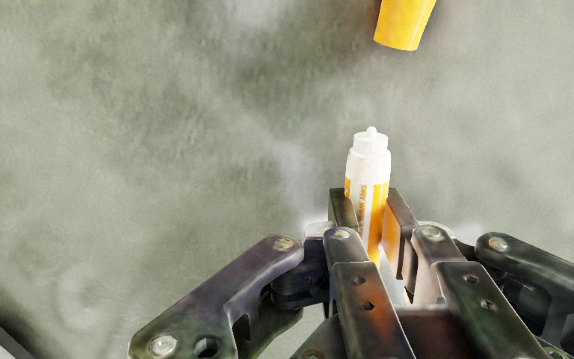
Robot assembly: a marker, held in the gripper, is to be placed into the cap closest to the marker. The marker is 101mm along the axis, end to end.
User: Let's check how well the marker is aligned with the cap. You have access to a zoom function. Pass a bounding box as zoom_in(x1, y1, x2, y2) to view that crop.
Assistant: zoom_in(240, 0, 510, 270)
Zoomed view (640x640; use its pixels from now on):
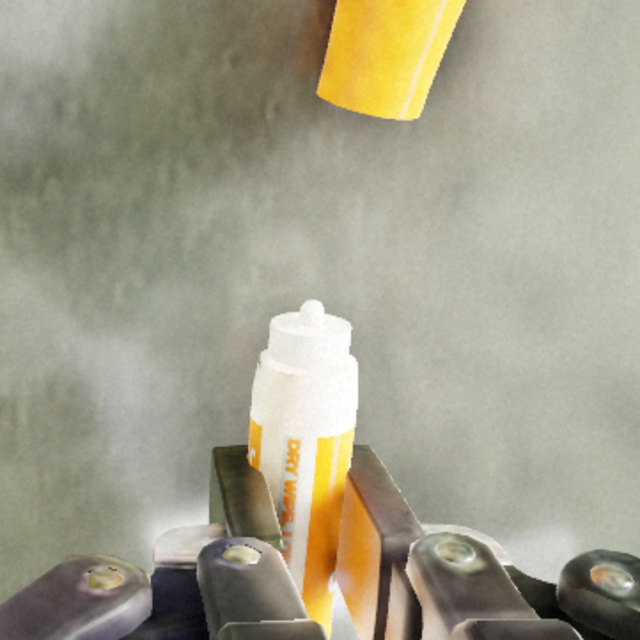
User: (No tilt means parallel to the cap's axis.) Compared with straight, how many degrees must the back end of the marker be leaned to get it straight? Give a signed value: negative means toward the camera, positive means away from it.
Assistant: +5°
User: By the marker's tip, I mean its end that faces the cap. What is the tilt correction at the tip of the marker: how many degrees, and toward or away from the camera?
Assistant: 5° toward the camera
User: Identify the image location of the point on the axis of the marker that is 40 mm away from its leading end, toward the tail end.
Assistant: [292, 520]
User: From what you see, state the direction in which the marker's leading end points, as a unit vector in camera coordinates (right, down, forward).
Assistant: [0.00, -0.91, -0.41]
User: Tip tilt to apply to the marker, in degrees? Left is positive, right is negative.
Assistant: -11°
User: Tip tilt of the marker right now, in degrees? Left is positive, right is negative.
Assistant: +11°
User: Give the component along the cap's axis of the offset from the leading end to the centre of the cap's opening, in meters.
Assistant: 0.0291 m
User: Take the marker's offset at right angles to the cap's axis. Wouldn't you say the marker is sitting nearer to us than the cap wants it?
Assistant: Yes
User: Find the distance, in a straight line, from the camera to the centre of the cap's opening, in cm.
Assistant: 15.1 cm
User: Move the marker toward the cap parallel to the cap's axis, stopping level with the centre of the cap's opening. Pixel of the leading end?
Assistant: [370, 114]
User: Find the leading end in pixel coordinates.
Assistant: [313, 300]
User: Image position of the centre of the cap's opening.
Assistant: [368, 103]
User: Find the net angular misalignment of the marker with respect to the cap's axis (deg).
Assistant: 12°
